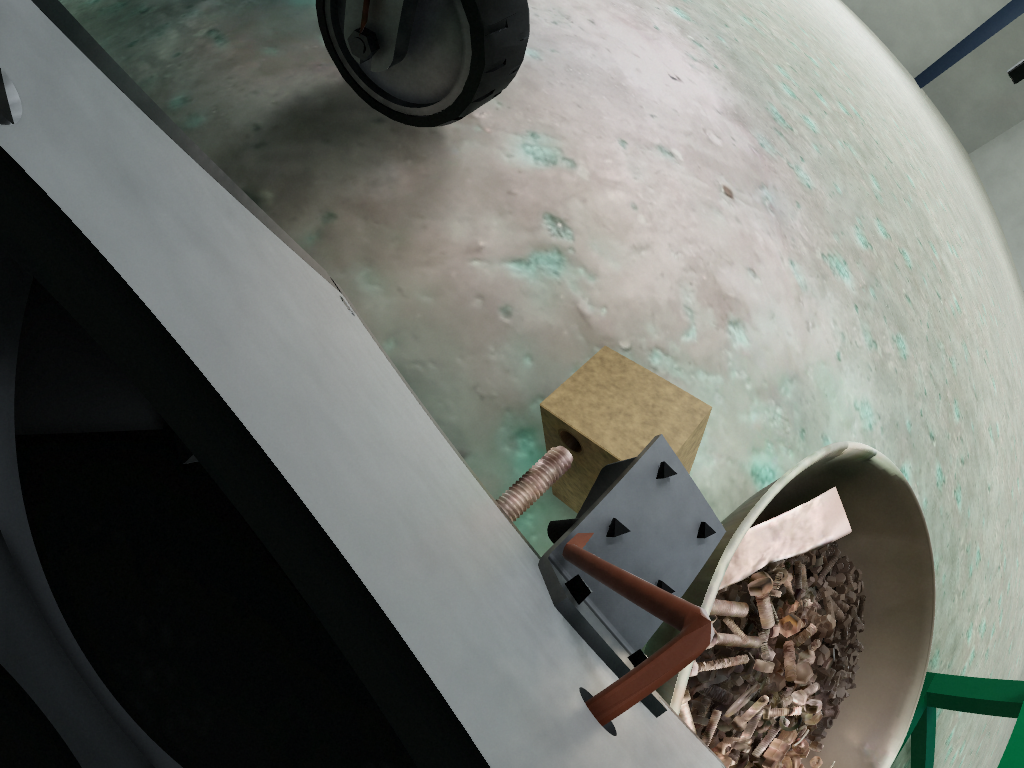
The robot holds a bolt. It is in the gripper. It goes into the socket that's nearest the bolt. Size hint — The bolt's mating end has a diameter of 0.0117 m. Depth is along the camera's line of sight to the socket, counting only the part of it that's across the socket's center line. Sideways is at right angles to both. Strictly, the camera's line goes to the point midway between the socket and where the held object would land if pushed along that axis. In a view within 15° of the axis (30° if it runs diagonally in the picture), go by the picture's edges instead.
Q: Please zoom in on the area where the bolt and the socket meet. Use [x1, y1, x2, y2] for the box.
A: [480, 430, 600, 550]
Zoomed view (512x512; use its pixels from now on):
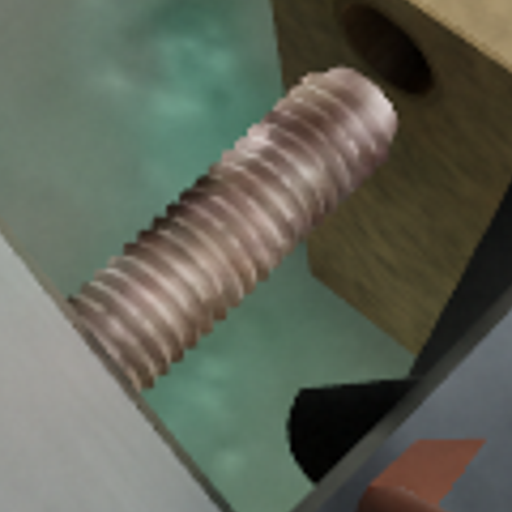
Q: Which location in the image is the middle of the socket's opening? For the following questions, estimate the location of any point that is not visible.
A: (387, 50)
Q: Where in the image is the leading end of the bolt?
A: (363, 101)
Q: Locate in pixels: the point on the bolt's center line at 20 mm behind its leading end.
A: (226, 232)
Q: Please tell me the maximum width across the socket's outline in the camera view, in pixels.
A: 122
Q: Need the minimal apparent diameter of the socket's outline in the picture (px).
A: 48
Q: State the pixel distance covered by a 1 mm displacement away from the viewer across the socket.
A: 3.9
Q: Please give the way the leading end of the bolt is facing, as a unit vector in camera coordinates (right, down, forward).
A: [0.70, -0.57, 0.43]
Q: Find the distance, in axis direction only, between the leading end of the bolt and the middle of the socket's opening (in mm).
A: 6.8
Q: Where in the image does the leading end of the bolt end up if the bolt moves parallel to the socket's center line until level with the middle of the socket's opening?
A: (408, 57)
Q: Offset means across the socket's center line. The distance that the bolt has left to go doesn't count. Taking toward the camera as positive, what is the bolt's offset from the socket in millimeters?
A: 2.4 mm
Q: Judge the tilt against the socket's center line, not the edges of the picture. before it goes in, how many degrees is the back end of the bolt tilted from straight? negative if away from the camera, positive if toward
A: +3°
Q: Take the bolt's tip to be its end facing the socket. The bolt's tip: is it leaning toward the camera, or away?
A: away
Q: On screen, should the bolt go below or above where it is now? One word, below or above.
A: above
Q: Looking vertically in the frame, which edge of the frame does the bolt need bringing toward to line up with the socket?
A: The top edge
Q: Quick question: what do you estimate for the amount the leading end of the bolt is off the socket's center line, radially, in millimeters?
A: 3.1
